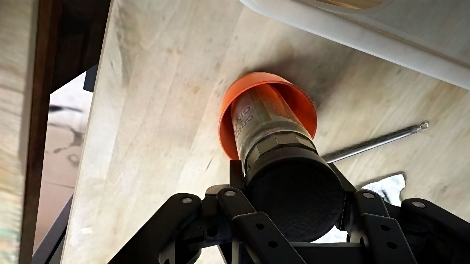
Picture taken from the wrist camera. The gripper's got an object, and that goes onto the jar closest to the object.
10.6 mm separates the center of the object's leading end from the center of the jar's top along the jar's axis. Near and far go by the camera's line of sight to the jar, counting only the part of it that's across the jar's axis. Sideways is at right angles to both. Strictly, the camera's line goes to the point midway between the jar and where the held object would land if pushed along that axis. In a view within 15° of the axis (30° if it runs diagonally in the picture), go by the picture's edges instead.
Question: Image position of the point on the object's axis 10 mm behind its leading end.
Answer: [291, 199]
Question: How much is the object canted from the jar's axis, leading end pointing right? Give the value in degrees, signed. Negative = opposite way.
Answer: 1
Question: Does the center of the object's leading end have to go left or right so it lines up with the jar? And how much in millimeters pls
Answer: 2.7 mm right
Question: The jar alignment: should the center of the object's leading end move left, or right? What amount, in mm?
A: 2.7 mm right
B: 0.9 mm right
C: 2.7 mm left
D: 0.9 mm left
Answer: A
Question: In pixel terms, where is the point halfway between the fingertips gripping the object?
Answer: [279, 174]
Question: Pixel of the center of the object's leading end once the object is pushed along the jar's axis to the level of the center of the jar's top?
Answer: [282, 177]
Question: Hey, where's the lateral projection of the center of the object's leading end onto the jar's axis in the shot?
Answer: [292, 187]
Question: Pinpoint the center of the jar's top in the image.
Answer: [286, 175]
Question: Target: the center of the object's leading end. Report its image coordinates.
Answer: [287, 189]
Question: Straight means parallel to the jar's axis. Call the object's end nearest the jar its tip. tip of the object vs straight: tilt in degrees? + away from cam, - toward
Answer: +11°
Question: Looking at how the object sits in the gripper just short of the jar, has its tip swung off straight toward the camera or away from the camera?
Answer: Its tip has swung 11° away from the camera.
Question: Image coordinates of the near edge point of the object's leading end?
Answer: [269, 150]
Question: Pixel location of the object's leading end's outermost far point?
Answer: [304, 225]
